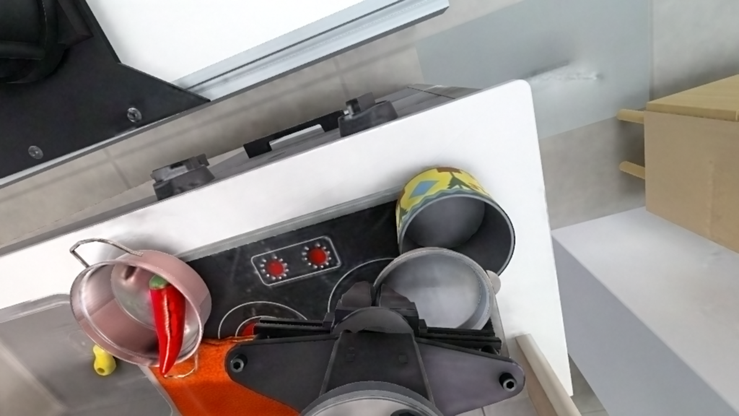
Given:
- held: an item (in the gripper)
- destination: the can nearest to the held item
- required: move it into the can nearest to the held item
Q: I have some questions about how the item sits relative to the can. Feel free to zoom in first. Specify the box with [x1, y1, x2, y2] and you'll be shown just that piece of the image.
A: [300, 136, 580, 416]
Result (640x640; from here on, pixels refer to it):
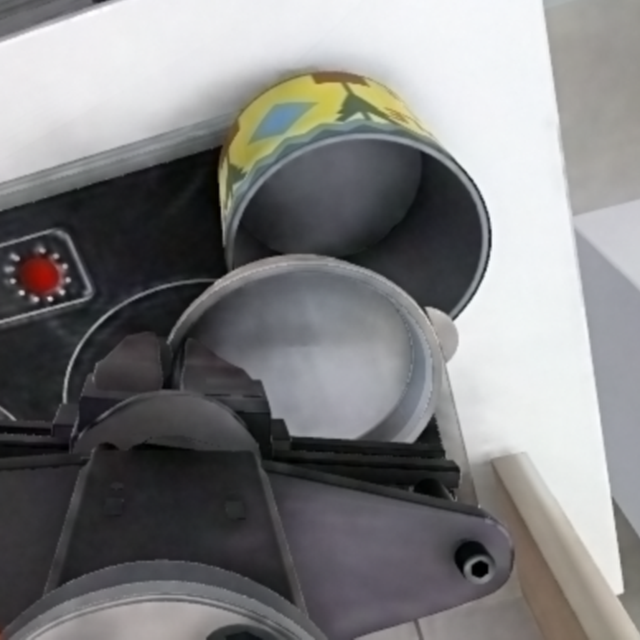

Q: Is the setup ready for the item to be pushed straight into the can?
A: No. Shift the item 0.021 m to the right and 0.019 m toward the viewer. Then push it straight in.

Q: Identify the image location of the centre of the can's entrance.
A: (356, 254)

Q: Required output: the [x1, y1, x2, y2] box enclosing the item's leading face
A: [175, 253, 415, 451]

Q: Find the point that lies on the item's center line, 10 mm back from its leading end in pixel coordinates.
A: (300, 385)

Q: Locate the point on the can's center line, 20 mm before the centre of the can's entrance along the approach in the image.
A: (375, 300)

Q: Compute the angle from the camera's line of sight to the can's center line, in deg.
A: 32

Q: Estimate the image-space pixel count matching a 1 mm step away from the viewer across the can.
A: 3.6

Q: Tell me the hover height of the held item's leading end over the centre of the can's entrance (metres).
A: 0.009

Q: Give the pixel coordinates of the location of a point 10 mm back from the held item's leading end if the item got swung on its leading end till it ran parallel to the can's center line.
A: (299, 385)

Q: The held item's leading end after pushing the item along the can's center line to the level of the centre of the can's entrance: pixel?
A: (290, 337)

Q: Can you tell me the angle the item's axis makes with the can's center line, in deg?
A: 1
